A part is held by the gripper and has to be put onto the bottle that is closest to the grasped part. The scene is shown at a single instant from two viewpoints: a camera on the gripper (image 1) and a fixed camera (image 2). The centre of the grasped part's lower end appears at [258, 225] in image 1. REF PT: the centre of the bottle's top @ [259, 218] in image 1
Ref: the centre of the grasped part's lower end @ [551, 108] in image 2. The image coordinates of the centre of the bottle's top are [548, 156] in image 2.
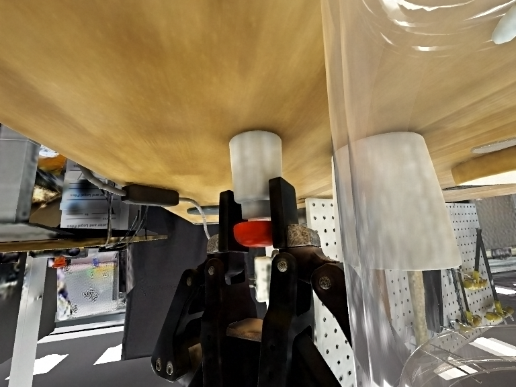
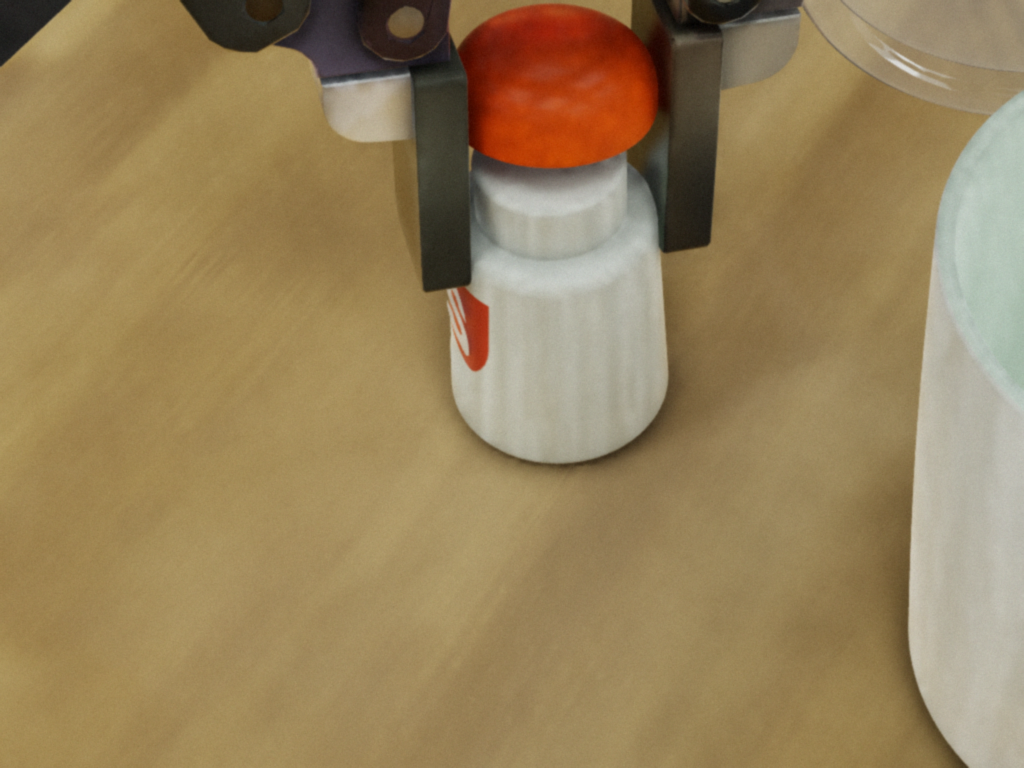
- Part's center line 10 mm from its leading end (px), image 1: [259, 242]
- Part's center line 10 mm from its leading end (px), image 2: [551, 47]
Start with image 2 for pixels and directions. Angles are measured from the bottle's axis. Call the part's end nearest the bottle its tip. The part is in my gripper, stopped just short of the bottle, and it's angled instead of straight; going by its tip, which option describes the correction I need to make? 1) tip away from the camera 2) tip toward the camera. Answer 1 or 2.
1
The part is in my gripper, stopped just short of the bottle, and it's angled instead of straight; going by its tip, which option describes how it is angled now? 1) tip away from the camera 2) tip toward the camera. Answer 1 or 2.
2
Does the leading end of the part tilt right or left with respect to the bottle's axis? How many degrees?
Left, 2°
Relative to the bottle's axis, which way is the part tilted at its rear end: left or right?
Right
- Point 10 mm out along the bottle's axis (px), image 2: [545, 104]
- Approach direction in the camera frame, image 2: [0.05, 0.62, 0.78]
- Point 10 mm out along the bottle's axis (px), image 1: [260, 234]
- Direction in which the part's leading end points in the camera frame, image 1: [-0.04, -0.94, 0.34]
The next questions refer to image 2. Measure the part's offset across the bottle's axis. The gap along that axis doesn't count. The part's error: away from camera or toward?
Away from the camera.
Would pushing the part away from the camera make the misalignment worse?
Yes
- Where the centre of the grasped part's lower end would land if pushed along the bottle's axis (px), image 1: [258, 217]
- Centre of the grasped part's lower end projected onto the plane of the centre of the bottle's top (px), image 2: [552, 131]
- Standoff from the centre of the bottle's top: 4.6 mm
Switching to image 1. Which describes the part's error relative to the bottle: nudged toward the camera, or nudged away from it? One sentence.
It's nudged toward the camera.
